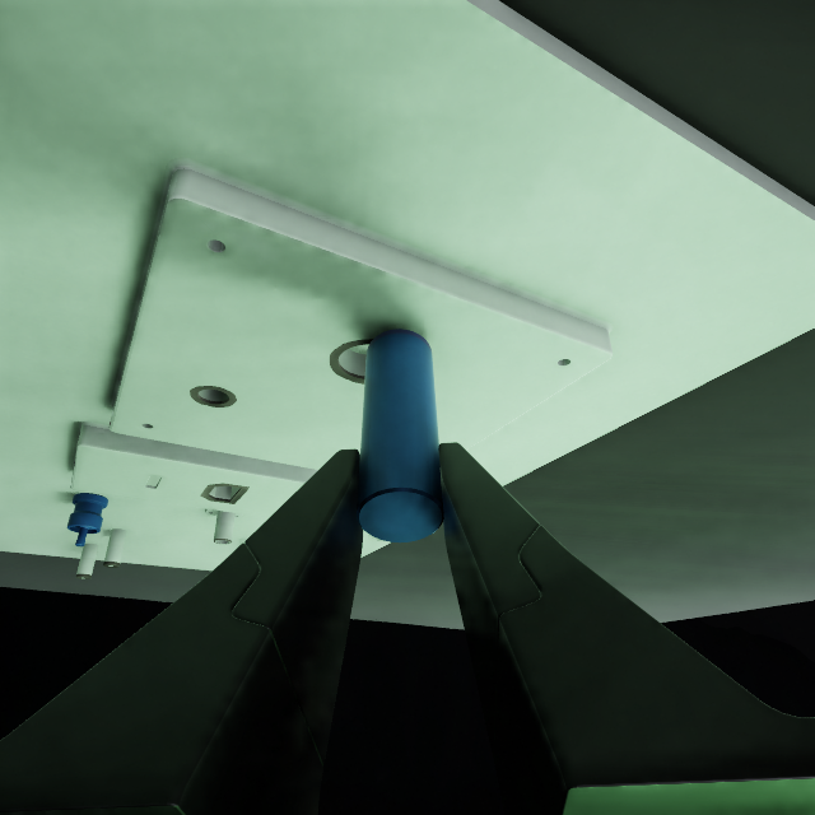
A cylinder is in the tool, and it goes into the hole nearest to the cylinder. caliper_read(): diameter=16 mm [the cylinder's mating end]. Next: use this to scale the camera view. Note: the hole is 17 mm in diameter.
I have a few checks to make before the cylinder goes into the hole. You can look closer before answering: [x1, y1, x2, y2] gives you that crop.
[200, 210, 650, 660]
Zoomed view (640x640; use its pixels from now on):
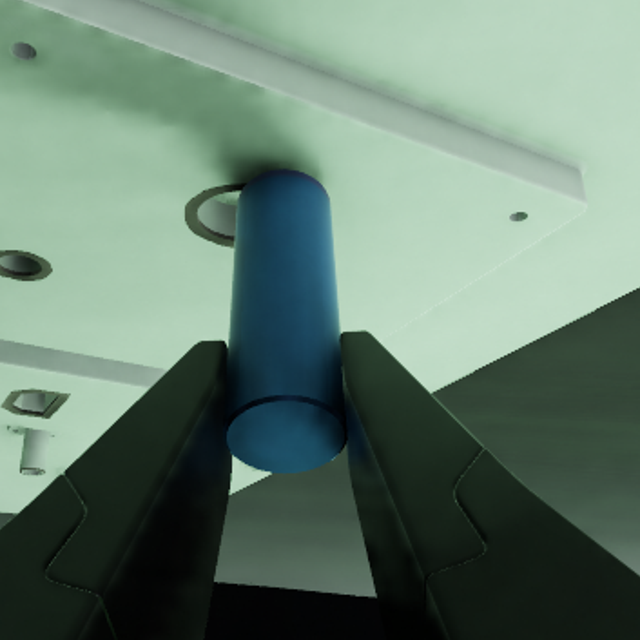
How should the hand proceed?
Tilt the cylinder's tail end 20° away from the camera, pivoting on its leading end. Move the cylinder 7 mm left and 10 mm away from the camera. Then slide it straight in.
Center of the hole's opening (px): (243, 217)
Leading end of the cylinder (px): (283, 206)
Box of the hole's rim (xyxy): [197, 191, 290, 241]
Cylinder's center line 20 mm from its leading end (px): (284, 284)
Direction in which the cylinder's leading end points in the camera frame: [-0.02, -0.67, 0.74]
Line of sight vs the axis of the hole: 58°
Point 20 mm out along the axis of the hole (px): (242, 315)
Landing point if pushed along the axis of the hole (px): (283, 187)
